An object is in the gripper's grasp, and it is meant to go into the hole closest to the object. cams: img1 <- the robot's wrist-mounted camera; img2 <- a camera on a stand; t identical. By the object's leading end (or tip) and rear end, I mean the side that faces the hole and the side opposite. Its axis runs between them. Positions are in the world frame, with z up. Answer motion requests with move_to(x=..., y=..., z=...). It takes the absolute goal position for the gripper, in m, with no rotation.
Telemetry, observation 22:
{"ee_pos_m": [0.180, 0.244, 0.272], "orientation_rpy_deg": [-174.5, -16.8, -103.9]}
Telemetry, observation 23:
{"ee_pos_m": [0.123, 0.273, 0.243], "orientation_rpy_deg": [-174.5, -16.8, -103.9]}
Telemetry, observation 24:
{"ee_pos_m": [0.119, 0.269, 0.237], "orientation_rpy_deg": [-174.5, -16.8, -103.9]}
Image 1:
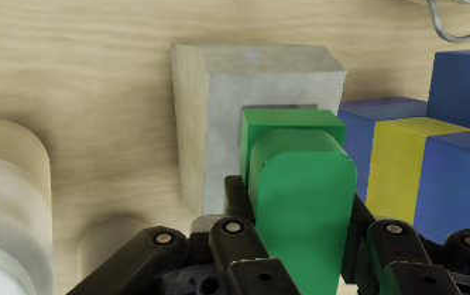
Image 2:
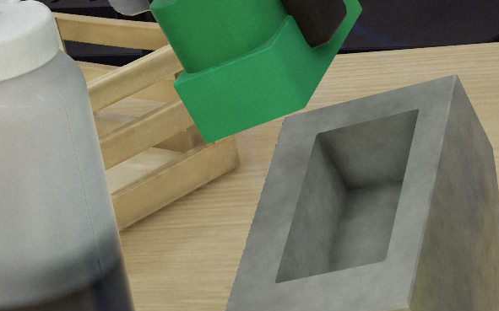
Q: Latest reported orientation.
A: [-174.5, -16.8, -103.9]
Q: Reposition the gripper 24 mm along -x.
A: move_to(x=0.095, y=0.269, z=0.237)
